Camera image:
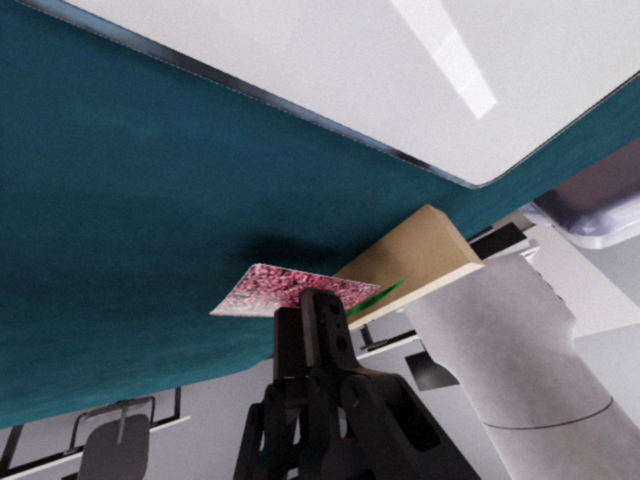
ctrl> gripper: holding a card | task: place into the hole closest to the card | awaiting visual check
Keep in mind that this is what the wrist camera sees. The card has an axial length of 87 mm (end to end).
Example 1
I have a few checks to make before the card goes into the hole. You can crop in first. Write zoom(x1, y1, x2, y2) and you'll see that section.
zoom(190, 180, 460, 450)
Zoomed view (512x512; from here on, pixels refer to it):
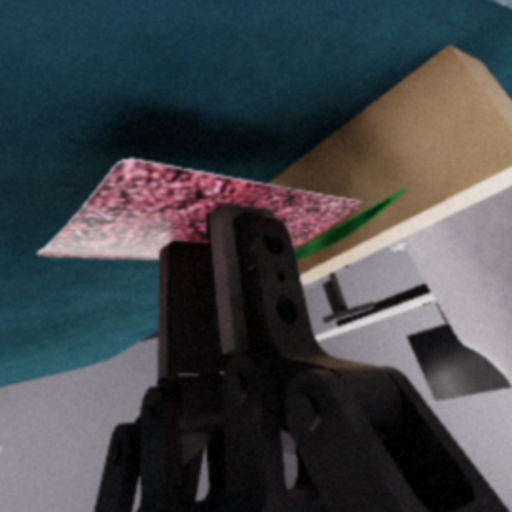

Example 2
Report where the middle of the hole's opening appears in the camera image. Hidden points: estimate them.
(331, 238)

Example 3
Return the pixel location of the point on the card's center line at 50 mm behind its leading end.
(196, 228)

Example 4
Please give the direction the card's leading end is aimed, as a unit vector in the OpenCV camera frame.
[0.76, 0.24, 0.60]

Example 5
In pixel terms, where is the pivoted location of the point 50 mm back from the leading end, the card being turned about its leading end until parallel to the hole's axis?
(196, 247)

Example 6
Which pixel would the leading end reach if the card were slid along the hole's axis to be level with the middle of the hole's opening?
(320, 236)

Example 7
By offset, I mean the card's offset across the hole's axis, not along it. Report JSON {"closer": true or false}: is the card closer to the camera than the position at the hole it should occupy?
{"closer": false}

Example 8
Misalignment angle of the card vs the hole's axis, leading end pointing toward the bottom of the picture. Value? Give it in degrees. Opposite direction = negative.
6.4

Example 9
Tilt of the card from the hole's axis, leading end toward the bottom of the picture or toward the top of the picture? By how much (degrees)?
down, 6.4°
